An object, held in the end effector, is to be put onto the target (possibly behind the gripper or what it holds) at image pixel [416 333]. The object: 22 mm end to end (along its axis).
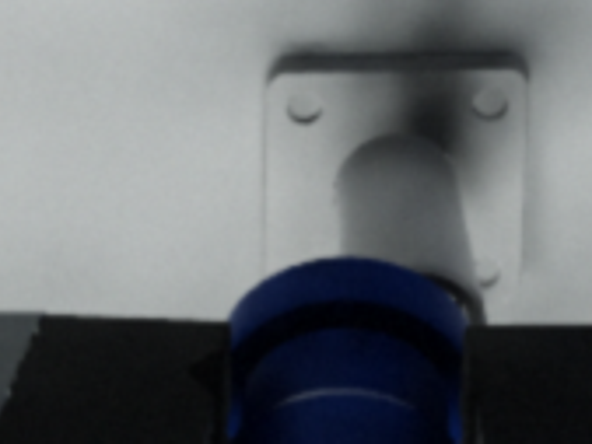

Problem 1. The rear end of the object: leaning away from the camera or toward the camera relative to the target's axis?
away

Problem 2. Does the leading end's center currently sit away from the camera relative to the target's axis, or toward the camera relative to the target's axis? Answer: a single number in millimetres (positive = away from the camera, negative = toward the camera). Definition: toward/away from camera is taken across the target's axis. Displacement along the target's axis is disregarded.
-0.4

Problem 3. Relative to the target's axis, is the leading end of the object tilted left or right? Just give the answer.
right

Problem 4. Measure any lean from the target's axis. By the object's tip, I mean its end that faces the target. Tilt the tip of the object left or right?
Left

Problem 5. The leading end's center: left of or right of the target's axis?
left

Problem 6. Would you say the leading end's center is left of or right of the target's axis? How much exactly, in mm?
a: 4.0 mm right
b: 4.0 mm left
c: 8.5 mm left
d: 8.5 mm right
b

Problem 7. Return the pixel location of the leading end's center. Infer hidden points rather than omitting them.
(347, 351)

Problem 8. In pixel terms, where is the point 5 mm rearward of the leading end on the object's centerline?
(344, 425)

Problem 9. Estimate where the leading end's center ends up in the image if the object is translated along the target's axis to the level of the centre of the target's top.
(346, 336)

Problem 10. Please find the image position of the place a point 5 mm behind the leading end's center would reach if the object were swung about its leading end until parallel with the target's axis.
(351, 412)

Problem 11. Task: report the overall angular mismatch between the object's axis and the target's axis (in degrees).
11
